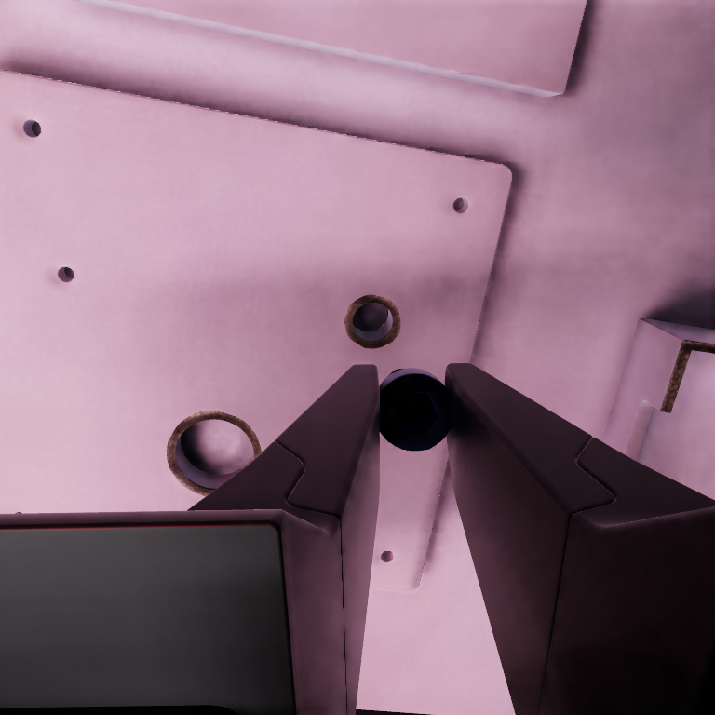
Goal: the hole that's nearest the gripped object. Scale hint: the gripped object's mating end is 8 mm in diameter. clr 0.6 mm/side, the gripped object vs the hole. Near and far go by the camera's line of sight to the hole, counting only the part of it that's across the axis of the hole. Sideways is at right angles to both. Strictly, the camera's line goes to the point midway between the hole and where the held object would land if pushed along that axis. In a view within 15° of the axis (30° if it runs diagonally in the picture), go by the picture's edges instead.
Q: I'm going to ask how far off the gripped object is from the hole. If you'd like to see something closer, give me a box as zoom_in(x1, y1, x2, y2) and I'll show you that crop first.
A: zoom_in(250, 260, 490, 500)
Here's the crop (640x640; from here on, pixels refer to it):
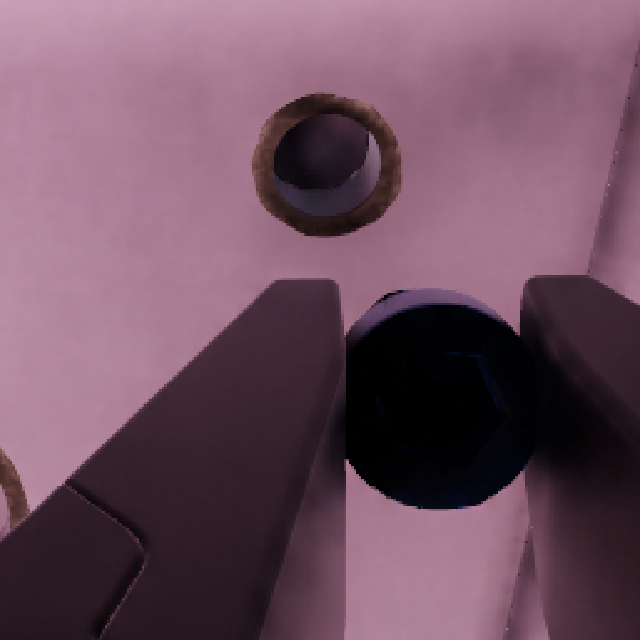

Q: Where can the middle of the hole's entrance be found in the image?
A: (327, 166)

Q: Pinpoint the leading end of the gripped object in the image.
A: (409, 342)

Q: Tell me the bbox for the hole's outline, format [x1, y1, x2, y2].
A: [273, 113, 381, 218]

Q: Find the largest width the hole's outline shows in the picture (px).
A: 109 px

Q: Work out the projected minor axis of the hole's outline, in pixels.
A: 104 px

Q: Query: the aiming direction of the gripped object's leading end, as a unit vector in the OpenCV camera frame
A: [0.01, -0.09, 1.00]

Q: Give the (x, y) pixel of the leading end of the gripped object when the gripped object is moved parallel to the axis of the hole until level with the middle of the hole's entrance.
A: (368, 250)

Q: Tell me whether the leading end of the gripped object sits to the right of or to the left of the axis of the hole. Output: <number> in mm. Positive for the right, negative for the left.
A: 0

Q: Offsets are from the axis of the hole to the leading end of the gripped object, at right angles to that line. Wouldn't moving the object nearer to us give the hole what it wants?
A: Yes

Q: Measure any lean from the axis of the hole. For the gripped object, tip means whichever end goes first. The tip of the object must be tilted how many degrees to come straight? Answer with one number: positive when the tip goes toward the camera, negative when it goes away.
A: +13°

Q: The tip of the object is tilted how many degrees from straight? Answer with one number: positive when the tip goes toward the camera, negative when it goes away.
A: -13°
